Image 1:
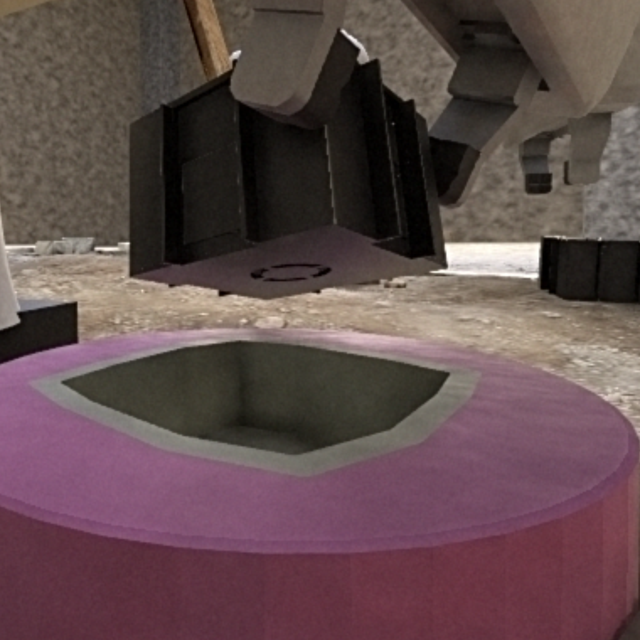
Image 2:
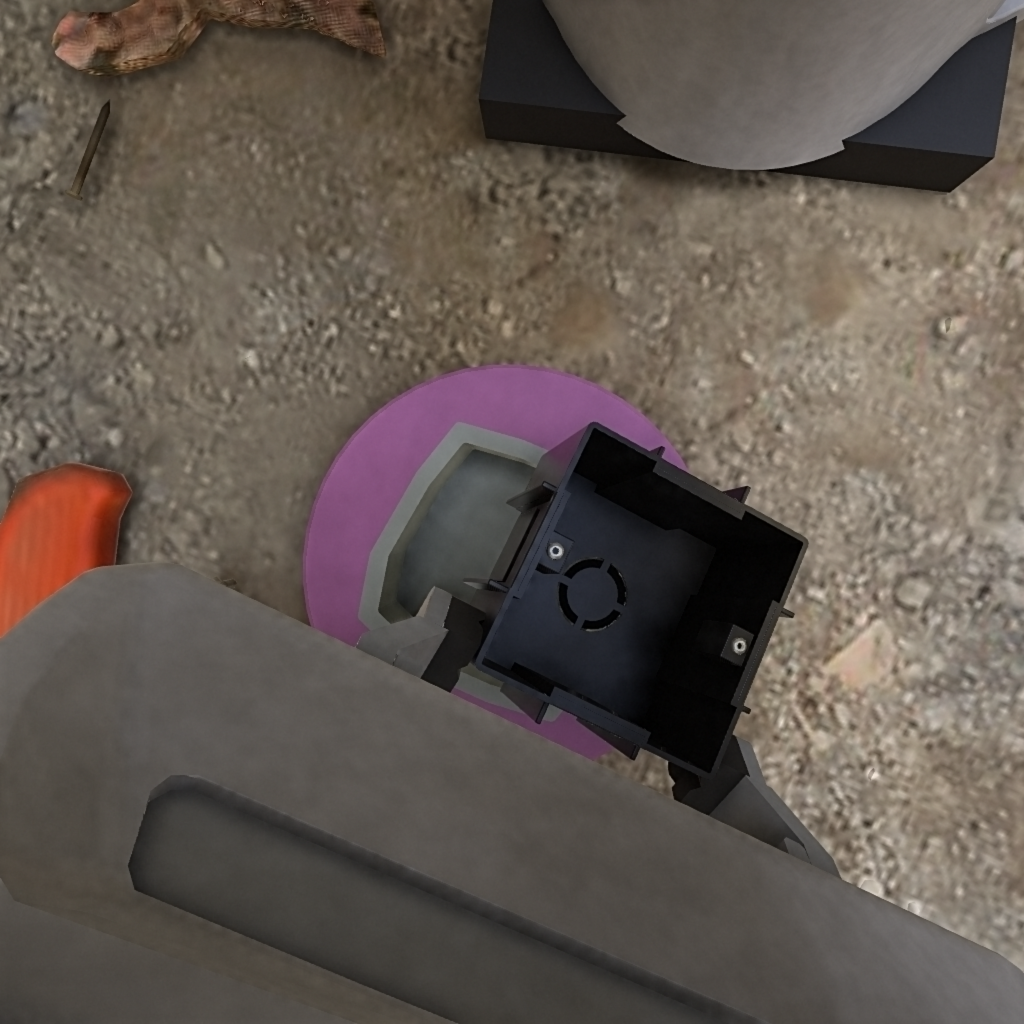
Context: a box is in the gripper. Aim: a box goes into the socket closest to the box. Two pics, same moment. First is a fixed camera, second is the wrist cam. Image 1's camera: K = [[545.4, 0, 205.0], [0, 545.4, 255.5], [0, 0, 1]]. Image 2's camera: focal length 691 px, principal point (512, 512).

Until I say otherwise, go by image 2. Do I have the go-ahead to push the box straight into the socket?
Not yet. Swing the box's rear end 15° left and 6° down in the image, pivoting on its leading end. Shift the box 28 mm left and 4 mm up in the image. Then guide it straight in.
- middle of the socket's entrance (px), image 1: (257, 377)
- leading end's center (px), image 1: (290, 273)
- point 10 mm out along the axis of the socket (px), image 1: (256, 334)
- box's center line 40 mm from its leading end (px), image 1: (280, 140)
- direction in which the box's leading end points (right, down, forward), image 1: [0.04, 0.97, -0.24]
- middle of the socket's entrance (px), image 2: (505, 571)
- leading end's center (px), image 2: (591, 594)
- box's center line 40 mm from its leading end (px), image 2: (642, 598)
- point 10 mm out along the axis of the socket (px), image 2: (503, 574)
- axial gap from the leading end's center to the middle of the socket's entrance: 22 mm
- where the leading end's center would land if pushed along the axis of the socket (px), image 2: (587, 585)
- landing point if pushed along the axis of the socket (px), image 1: (291, 353)
